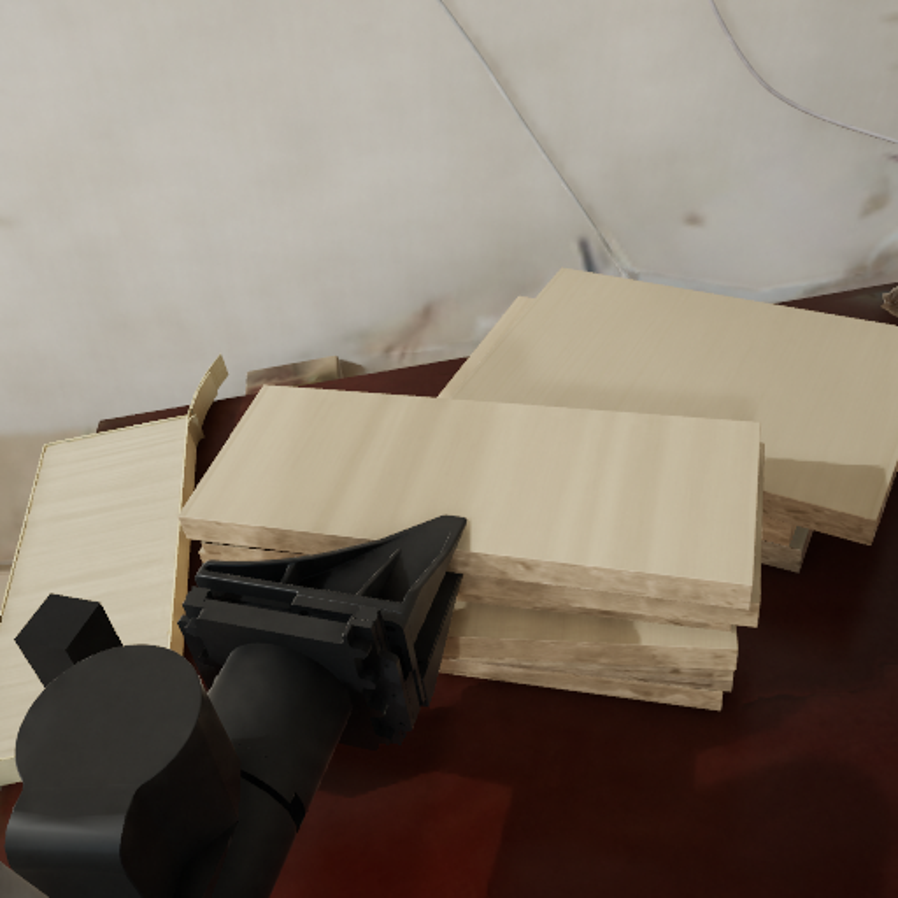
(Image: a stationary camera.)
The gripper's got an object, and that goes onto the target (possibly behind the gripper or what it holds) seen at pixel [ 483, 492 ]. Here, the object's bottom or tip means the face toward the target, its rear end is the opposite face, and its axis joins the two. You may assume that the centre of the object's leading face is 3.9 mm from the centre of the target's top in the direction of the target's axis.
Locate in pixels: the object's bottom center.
(472, 492)

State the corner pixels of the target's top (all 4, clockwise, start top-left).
(279, 410), (765, 442), (761, 604), (199, 543)

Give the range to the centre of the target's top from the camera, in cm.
50.3 cm

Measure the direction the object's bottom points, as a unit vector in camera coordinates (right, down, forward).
[0.12, 0.75, 0.65]

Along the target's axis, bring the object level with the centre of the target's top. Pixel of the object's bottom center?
(473, 498)

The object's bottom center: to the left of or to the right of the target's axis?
Left

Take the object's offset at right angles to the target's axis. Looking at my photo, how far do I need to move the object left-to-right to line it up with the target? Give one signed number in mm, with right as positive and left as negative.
+5.2 mm

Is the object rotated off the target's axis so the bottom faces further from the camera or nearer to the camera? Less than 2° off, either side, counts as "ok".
ok

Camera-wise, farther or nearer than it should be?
Nearer

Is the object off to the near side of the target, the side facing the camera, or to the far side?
near

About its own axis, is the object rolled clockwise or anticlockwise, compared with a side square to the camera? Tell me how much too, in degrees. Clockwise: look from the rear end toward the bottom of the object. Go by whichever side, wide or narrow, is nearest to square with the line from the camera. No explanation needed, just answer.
Clockwise, 20°

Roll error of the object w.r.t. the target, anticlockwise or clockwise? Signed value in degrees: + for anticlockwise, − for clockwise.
-1

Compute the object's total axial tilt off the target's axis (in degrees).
1°
